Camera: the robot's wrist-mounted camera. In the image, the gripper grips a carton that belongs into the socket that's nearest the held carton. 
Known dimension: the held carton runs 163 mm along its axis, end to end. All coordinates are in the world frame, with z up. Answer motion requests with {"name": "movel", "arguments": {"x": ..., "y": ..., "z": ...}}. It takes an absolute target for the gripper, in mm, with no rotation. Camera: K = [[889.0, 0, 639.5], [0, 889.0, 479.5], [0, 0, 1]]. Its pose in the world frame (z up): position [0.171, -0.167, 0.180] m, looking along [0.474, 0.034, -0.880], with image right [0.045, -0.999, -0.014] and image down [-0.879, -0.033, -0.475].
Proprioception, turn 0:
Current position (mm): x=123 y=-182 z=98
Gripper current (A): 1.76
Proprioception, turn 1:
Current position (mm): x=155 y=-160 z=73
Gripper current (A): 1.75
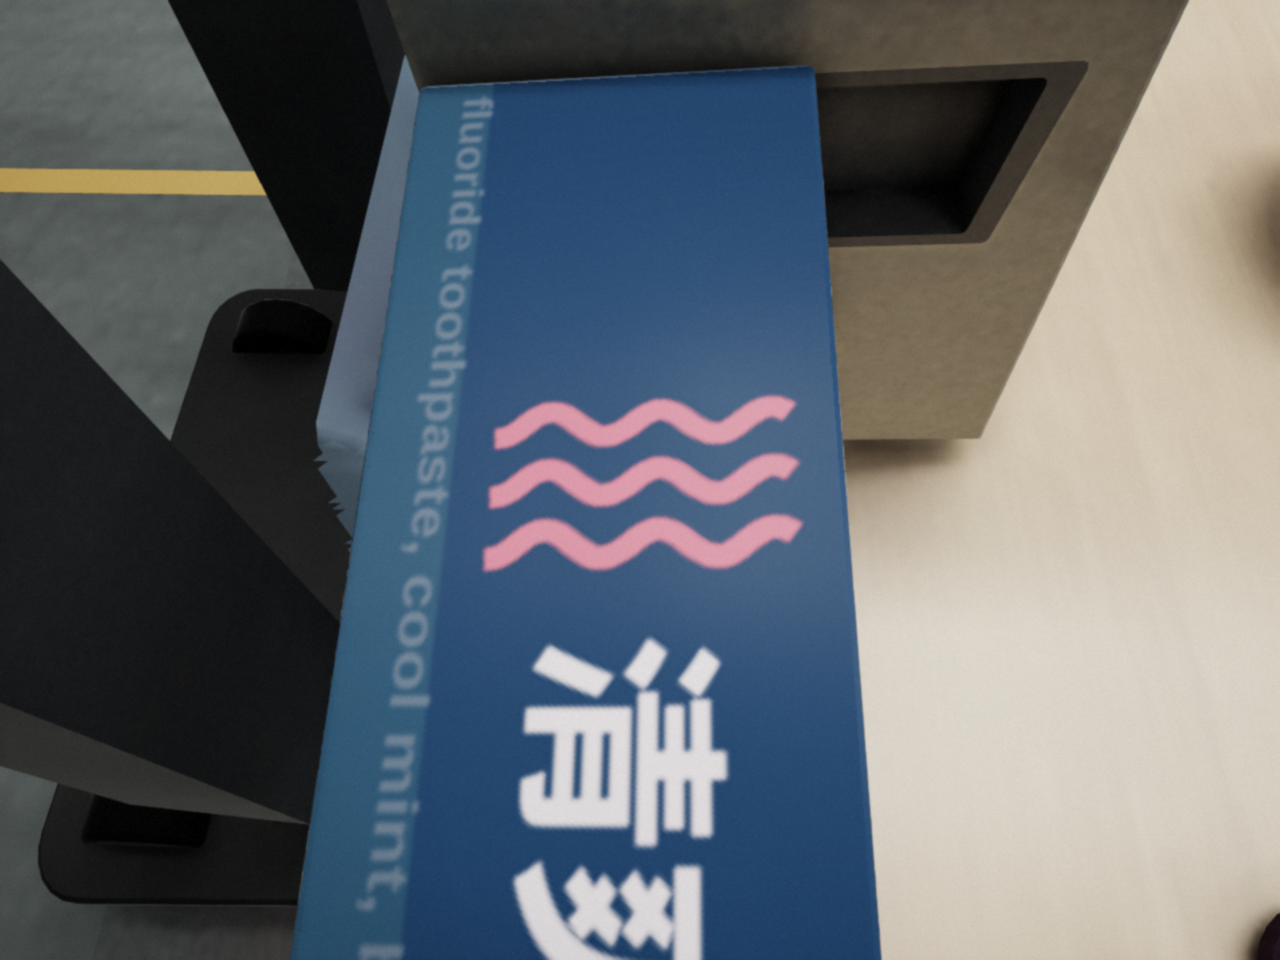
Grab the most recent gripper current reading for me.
1.75 A
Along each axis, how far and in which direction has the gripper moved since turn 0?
x=32 y=22 z=-25
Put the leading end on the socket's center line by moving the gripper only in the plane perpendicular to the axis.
{"name": "movel", "arguments": {"x": 155, "y": -192, "z": 68}}
